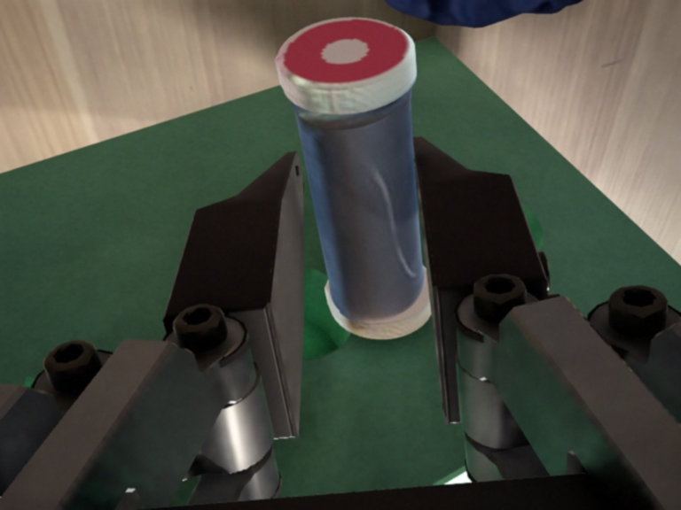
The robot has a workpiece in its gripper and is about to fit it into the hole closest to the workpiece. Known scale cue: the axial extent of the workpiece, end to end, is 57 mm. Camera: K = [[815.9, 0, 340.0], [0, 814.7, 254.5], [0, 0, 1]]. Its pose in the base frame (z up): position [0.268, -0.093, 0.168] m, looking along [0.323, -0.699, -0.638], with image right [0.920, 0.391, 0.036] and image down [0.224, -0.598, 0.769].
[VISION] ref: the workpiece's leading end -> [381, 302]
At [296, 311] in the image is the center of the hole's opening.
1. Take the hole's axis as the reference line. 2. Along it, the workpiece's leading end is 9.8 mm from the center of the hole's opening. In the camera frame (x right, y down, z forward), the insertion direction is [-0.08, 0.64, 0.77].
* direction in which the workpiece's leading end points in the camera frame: [0.10, 0.71, 0.69]
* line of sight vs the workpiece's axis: 42 degrees
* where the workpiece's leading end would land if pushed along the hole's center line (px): [375, 331]
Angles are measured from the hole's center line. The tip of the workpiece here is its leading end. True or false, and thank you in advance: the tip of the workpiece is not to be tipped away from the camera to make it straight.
False
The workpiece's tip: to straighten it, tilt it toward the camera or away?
Away, by 5°.
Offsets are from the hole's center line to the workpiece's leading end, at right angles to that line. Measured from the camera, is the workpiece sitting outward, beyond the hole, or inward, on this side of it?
Inward
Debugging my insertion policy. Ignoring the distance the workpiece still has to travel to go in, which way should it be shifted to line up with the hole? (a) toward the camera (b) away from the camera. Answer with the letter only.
b
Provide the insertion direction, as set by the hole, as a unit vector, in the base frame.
[0.31, -0.95, 0.00]
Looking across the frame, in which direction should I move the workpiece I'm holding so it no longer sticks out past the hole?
To the left.
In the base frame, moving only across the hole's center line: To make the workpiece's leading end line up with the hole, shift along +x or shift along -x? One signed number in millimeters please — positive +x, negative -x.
-15.2
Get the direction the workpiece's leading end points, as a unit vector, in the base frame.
[0.48, -0.87, 0.11]
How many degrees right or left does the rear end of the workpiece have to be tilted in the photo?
11° right.
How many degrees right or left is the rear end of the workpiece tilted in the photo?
11° left.
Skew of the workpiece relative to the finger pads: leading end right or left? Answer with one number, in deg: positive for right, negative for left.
-1
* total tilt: 12 degrees
